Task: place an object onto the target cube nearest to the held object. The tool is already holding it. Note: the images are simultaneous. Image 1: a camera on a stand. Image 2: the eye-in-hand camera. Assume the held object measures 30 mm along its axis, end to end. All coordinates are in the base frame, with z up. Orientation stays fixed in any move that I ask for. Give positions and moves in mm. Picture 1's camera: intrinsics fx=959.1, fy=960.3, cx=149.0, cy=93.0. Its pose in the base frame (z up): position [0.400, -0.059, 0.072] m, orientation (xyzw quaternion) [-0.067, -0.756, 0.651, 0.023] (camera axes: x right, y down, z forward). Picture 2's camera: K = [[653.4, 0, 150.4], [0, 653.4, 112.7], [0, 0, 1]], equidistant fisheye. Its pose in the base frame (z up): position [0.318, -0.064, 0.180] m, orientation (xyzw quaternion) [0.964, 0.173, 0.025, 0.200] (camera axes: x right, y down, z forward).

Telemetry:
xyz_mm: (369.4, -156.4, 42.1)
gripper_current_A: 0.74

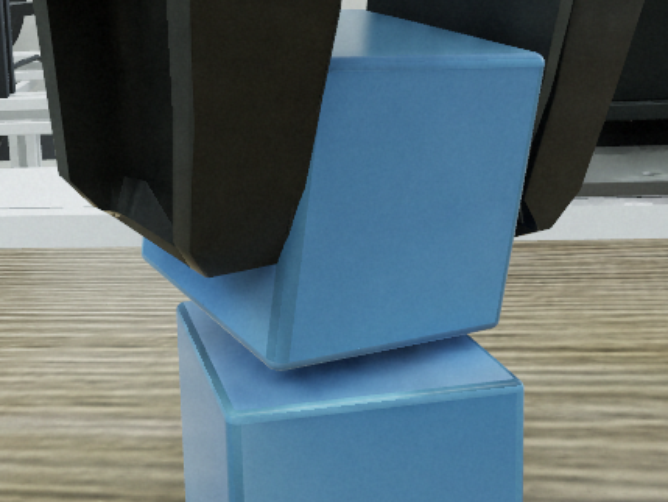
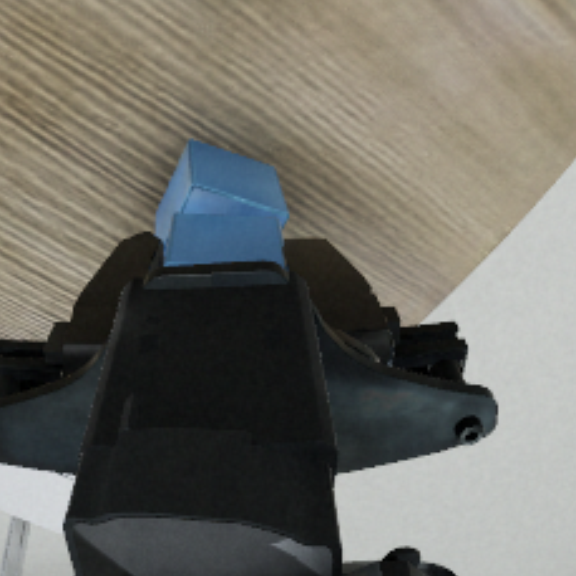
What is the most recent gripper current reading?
0.74 A
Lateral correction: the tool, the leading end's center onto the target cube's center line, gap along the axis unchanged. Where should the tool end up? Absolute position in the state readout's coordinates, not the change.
(368.0, -153.9, 42.1)
